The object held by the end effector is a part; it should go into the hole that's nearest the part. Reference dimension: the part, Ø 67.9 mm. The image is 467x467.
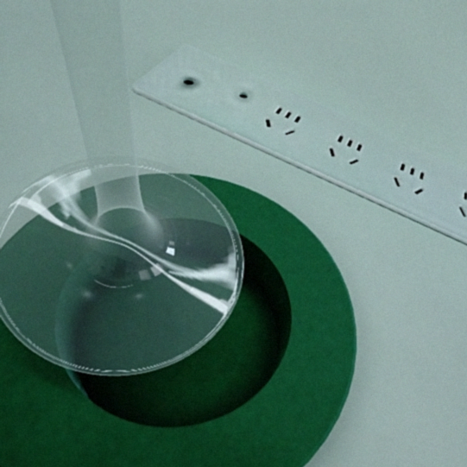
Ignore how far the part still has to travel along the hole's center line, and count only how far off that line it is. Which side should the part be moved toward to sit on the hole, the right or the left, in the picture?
right

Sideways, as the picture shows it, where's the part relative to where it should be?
Too far left

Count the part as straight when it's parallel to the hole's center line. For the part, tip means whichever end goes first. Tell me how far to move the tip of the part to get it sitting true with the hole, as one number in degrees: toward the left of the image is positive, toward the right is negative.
-3°

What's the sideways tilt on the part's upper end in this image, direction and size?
Right, 3°

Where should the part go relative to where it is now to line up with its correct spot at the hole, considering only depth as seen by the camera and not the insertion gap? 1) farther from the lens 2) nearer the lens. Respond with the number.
2

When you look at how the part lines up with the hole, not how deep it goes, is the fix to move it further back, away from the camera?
No

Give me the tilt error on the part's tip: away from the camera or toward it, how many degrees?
Away from the camera, 10°

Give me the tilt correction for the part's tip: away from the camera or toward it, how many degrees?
Toward the camera, 10°
